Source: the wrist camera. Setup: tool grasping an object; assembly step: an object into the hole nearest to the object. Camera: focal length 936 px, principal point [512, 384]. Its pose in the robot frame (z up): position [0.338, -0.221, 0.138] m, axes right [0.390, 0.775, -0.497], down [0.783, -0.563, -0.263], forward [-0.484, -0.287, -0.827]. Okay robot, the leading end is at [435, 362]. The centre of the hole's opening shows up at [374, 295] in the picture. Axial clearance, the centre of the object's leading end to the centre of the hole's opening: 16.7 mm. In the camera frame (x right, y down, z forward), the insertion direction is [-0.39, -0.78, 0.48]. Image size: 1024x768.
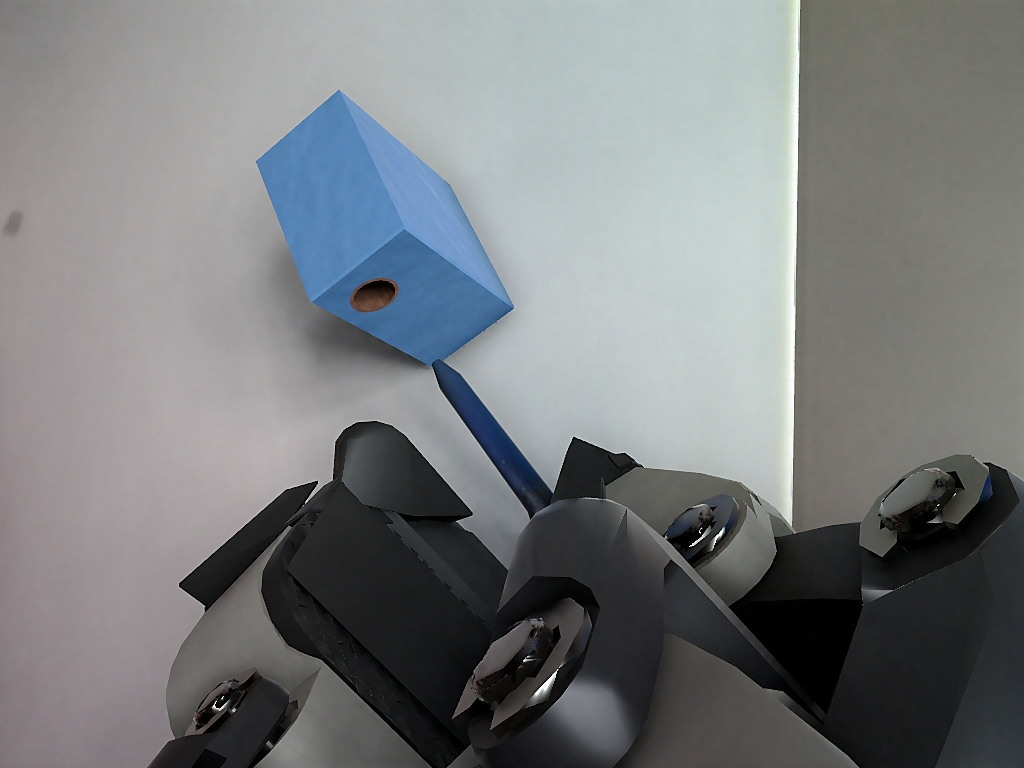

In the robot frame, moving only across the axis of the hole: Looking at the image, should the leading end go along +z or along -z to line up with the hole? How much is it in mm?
1.5 mm +z
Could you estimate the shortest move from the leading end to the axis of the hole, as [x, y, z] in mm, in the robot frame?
[0.0, -4.3, 1.5]
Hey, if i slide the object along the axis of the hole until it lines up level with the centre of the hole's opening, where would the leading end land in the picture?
[399, 282]
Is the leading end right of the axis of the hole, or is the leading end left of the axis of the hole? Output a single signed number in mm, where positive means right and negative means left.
4.6
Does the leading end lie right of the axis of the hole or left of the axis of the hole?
Right
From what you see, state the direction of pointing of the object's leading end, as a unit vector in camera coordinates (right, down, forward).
[-0.59, -0.76, 0.29]
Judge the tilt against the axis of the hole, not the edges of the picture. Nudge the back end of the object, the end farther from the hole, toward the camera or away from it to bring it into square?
Toward the camera
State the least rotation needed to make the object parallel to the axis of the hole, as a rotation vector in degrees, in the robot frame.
[0, -15, -6]
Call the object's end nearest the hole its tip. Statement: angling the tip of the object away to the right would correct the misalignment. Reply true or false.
true
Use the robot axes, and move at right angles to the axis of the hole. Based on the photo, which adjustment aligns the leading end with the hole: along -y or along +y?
-y
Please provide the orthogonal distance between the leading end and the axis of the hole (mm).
4.6
